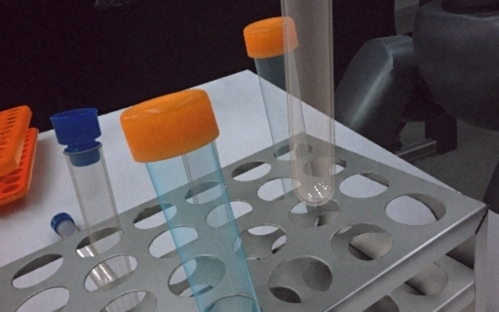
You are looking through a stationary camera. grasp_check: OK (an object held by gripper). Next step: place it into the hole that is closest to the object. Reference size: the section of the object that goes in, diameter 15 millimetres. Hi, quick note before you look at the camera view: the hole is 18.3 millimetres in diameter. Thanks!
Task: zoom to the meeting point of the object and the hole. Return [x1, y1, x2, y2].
[200, 60, 390, 250]
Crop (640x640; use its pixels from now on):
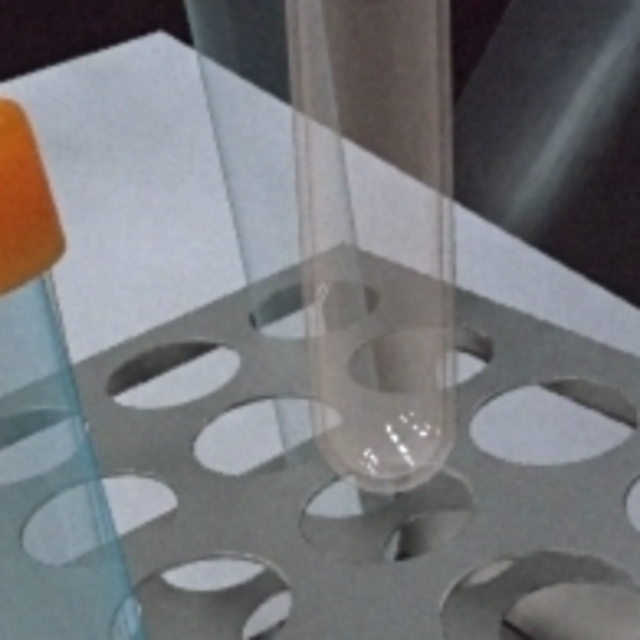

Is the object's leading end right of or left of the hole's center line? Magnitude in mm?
right, 0.4 mm
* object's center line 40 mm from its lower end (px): (371, 107)
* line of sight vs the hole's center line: 55.8°
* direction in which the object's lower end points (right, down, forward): [0.09, 0.93, 0.35]
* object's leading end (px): (386, 485)

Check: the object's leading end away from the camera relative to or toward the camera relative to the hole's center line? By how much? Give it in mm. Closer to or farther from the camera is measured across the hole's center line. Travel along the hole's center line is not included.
away, 0.5 mm

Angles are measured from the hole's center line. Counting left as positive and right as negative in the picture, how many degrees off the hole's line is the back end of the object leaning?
-6.4°

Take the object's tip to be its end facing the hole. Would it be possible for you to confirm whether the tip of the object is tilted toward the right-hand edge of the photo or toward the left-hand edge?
It is tilted toward the left-hand edge.
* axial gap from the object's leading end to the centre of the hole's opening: 2.7 mm
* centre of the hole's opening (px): (386, 509)
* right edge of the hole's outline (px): (474, 496)
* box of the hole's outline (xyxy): [301, 462, 474, 562]

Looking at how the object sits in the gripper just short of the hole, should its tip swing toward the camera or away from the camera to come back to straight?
Its tip should swing 5.4° away from the camera.
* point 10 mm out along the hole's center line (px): (372, 429)
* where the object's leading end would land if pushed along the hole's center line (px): (390, 506)
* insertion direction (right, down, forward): [0.21, 0.88, 0.42]
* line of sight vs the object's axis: 62.4°
